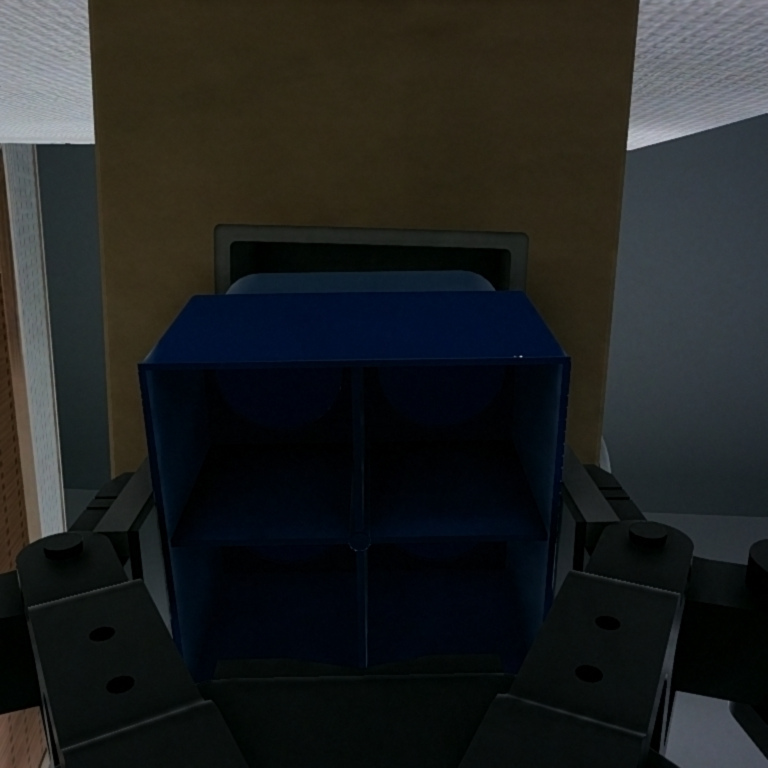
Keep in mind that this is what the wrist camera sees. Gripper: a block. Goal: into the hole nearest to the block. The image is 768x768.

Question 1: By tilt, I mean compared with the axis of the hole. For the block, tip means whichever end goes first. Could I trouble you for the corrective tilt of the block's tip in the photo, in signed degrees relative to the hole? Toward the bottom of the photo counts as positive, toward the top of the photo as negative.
+9.8°

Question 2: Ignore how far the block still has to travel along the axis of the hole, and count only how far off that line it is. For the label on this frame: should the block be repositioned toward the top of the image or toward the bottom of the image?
Top

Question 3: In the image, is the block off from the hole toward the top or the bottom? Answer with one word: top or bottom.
bottom

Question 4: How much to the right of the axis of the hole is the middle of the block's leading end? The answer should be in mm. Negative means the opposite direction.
-0.2

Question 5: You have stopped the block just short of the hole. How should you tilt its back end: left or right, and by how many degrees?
Left, 4.4°

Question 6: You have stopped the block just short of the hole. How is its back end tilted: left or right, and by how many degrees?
Right, 4.4°

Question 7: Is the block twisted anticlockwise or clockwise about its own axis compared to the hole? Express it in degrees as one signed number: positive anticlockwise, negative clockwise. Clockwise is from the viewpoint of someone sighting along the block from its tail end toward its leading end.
1.9

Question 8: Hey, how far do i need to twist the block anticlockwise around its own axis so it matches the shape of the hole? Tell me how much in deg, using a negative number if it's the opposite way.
-1.9
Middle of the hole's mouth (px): x=366, y=383
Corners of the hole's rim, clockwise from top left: x=229, y=240, x=511, y=248, x=495, y=518, x=233, y=505
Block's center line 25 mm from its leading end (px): x=362, y=450
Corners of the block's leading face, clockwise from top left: x=218, y=273, x=501, y=268, x=490, y=512, x=241, y=517
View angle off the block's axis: 23.2°
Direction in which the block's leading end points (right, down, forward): [-0.02, -0.37, 0.93]
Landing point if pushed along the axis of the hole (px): x=365, y=394
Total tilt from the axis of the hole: 10.8°
